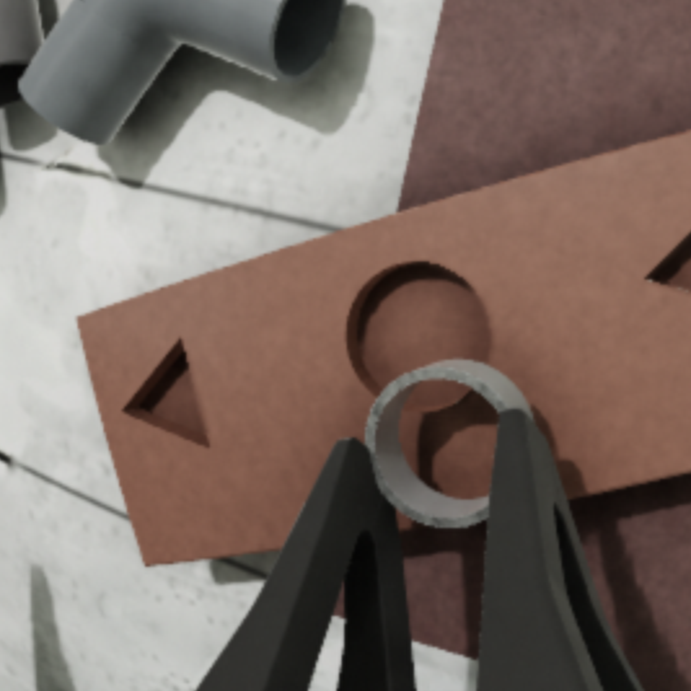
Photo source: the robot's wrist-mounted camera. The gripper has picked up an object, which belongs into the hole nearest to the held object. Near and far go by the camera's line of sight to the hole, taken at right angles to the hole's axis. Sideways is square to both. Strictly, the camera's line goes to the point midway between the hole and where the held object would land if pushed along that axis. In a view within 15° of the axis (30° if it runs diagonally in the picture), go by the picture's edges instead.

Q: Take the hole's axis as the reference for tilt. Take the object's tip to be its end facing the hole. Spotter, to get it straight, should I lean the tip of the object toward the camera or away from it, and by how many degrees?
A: Away from the camera, 4°

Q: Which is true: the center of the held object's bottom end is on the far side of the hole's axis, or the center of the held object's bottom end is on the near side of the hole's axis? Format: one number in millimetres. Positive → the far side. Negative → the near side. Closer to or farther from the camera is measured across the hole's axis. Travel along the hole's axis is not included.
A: -1

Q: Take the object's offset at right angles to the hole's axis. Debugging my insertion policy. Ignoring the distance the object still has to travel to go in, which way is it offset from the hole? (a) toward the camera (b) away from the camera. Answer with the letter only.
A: a

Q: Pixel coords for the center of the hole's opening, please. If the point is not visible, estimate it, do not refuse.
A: [416, 337]

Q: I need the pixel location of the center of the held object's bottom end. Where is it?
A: [460, 435]

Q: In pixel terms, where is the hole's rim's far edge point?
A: [356, 375]

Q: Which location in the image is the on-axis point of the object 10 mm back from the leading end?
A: [442, 448]

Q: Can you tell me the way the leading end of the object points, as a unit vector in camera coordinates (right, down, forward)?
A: [0.31, -0.06, 0.95]

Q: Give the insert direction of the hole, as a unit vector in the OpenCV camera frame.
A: [0.22, -0.06, 0.97]

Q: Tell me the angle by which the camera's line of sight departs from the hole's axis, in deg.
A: 17

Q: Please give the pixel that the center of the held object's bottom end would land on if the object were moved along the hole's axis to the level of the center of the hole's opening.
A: [474, 423]

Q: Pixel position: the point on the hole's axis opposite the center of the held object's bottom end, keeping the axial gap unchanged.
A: [399, 343]
